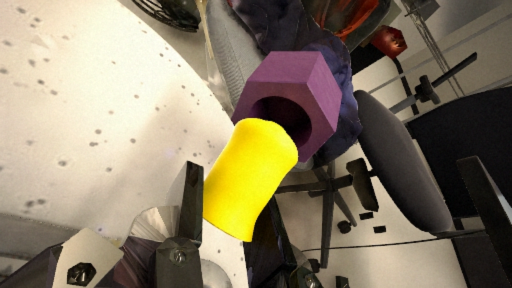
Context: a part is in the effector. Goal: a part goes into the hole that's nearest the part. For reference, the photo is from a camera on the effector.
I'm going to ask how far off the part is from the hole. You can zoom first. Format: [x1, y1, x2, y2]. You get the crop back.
[160, 0, 410, 250]
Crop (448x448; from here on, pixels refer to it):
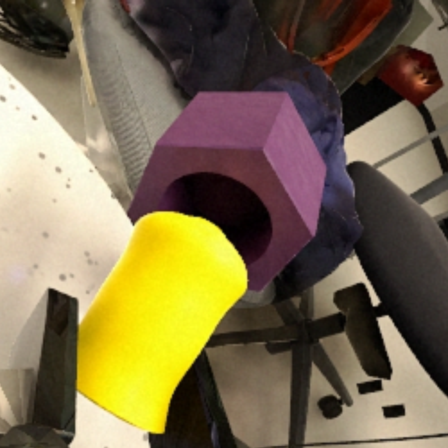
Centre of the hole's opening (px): [212, 225]
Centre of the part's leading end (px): [209, 226]
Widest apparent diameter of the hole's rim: 119 px
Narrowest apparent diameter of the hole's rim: 92 px
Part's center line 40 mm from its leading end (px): [125, 358]
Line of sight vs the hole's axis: 39 deg
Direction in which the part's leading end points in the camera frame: [0.53, -0.82, 0.19]
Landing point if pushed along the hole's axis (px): [220, 203]
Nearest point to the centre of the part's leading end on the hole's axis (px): [201, 247]
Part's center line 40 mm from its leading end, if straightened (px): [152, 344]
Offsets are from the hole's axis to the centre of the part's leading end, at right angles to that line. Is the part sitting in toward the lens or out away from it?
in
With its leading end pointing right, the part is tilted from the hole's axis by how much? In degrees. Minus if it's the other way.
+7
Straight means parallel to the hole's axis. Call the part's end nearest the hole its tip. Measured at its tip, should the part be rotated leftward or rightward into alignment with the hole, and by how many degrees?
Leftward, 7°
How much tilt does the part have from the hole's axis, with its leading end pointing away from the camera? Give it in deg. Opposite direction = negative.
-33
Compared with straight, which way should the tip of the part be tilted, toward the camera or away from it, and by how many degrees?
Away from the camera, 33°
